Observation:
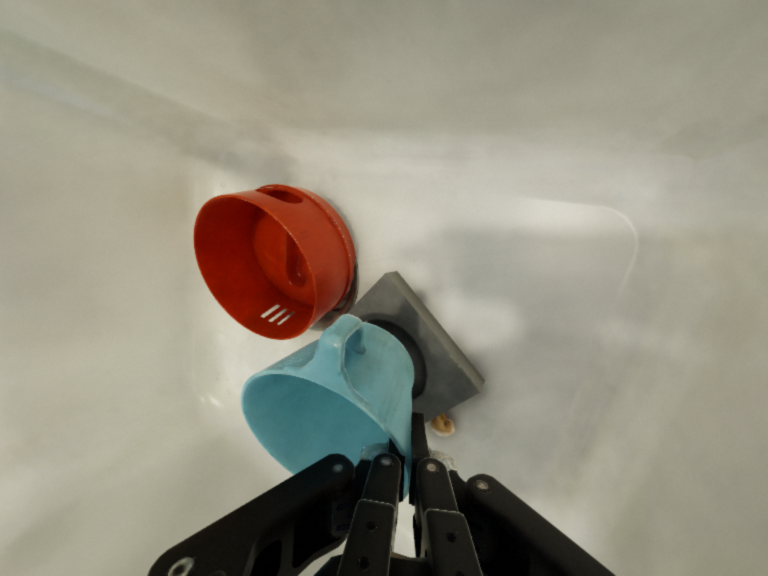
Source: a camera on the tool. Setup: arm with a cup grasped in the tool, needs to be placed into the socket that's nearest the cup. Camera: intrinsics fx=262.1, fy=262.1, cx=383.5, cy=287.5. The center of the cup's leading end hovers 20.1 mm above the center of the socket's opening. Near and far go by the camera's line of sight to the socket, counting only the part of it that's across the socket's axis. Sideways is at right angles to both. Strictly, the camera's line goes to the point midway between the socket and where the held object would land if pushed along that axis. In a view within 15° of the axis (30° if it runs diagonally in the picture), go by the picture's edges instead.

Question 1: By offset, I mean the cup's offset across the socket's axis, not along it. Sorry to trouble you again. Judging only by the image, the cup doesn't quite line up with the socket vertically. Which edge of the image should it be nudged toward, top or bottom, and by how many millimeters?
Bottom, 9 mm

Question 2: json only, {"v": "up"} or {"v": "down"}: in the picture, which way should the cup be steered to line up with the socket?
{"v": "down"}

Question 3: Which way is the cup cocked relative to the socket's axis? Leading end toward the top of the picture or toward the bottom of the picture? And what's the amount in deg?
Up, 19°

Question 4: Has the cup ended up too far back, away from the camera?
No

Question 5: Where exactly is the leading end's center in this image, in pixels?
(368, 359)

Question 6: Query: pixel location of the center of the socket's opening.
(382, 364)

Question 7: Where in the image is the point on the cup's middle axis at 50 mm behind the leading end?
(333, 419)

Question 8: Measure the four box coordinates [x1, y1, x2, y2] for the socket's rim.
[345, 319, 426, 409]

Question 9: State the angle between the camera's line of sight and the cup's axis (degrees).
49°

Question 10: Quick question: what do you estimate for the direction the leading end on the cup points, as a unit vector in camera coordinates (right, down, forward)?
[0.35, -0.44, 0.83]

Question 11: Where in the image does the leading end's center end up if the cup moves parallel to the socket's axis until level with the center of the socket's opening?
(382, 350)
